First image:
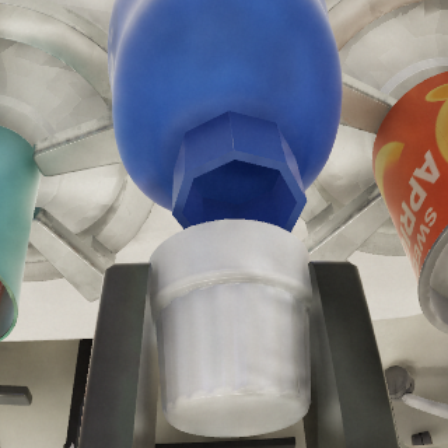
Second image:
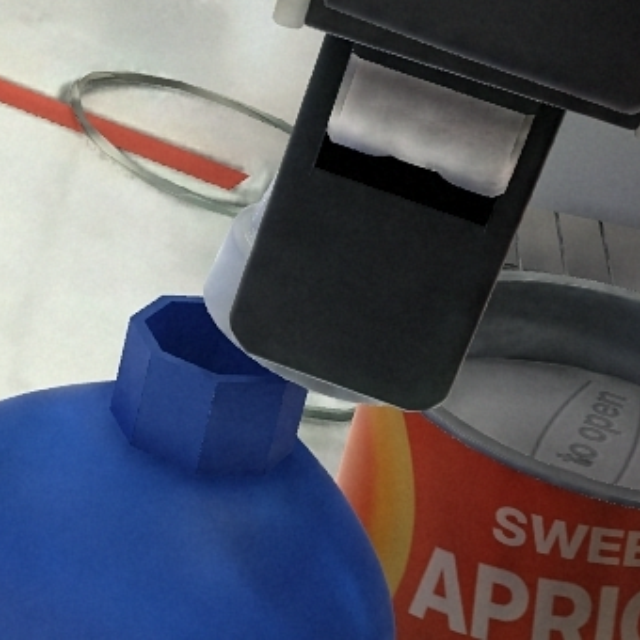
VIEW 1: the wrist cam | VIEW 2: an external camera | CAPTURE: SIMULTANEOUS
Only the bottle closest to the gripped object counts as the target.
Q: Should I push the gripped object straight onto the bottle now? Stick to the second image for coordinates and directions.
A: No. Tilt the gripped object's tail end 10.0° left, pivoting on its leading end. Move the gripped object 8.8 mm left and 2.0 mm farther from the camera. Then slide it straight on.
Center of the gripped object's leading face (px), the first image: (229, 269)
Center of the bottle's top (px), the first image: (240, 208)
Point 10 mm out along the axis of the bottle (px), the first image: (245, 256)
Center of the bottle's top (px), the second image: (223, 337)
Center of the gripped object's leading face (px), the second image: (312, 336)
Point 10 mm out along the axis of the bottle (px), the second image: (245, 252)
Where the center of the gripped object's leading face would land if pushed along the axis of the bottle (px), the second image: (304, 366)
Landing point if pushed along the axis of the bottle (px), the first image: (227, 252)
